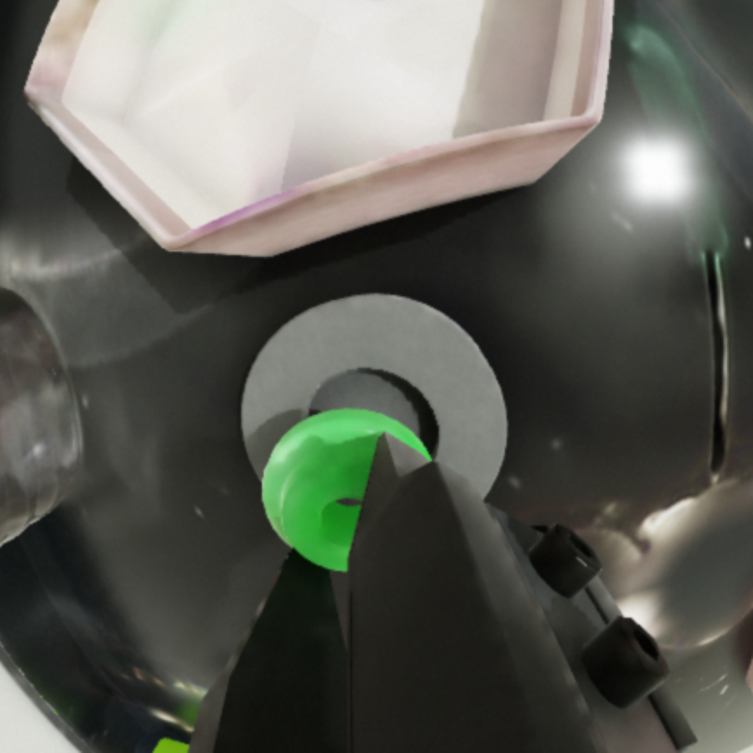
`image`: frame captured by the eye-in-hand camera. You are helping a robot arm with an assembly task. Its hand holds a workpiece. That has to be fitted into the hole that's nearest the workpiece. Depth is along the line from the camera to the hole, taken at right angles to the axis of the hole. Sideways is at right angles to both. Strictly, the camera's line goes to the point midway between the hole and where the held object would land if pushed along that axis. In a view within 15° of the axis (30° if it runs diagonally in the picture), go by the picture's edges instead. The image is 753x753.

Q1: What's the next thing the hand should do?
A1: Tilt the workpiece's back end 9.9 deg to the left, pivoting on its leading end. Then push it straight in.
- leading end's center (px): (350, 485)
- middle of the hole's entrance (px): (367, 437)
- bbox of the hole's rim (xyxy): [299, 368, 439, 499]
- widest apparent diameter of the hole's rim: 141 px
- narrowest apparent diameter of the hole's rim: 128 px
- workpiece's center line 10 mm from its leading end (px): (348, 514)
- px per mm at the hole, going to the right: 4.1
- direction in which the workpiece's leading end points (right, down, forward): [0.02, -0.25, 0.97]
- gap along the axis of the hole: 0.0227 m
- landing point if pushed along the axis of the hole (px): (368, 440)
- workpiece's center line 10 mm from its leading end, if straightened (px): (339, 512)
